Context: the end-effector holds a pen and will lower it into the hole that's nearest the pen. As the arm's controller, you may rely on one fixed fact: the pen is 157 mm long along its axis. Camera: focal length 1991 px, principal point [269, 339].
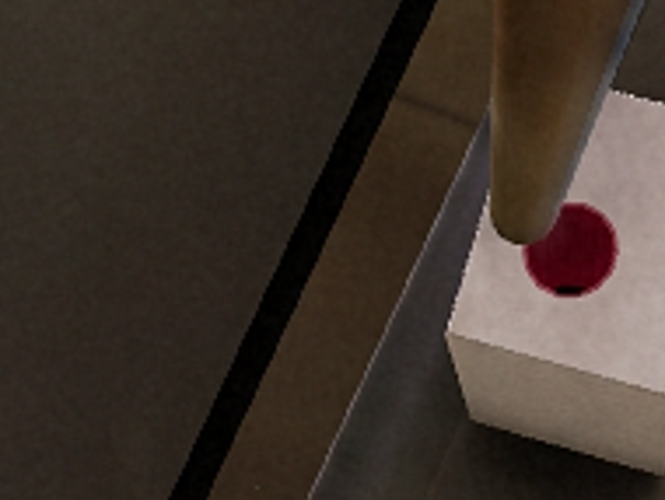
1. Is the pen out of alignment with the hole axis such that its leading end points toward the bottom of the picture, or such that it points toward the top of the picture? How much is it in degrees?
0°
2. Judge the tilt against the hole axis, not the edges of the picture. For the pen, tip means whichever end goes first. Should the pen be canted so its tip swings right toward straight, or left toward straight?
Right
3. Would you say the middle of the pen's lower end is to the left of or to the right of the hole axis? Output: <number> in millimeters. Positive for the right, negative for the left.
-2.9
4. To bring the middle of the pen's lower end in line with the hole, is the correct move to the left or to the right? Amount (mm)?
right, 2.9 mm
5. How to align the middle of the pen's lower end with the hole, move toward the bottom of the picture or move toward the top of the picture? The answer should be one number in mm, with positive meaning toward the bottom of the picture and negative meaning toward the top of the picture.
-3.2
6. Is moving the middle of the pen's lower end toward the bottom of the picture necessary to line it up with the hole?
no
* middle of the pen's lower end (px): [523, 214]
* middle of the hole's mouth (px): [570, 250]
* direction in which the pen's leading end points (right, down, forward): [0.08, 0.18, 0.98]
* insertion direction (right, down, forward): [0.14, 0.18, 0.97]
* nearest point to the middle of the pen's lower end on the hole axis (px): [572, 158]
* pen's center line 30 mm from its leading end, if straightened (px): [511, 45]
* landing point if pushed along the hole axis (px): [528, 296]
